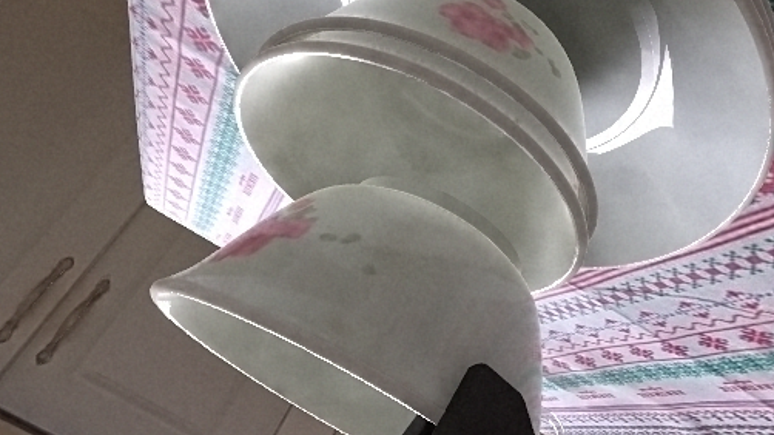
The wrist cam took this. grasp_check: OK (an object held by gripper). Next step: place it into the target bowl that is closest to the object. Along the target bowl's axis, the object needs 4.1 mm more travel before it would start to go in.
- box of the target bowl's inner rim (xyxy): [240, 56, 572, 291]
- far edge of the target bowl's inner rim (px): (373, 256)
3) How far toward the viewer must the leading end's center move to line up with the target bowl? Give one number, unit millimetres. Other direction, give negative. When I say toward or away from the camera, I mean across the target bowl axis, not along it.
4.5
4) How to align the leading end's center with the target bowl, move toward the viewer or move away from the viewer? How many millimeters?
toward, 4.5 mm
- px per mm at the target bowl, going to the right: 3.5
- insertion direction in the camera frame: [0.40, -0.79, 0.47]
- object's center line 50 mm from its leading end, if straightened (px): (356, 397)
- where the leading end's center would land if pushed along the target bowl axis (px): (441, 225)
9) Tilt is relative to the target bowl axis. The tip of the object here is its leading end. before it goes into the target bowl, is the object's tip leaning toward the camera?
yes
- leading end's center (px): (435, 236)
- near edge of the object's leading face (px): (459, 199)
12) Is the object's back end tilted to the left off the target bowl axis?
yes
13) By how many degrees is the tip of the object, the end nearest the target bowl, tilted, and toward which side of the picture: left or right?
2° to the right
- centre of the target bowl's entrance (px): (399, 195)
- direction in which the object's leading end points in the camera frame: [0.44, -0.78, 0.45]
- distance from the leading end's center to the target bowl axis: 15.4 mm
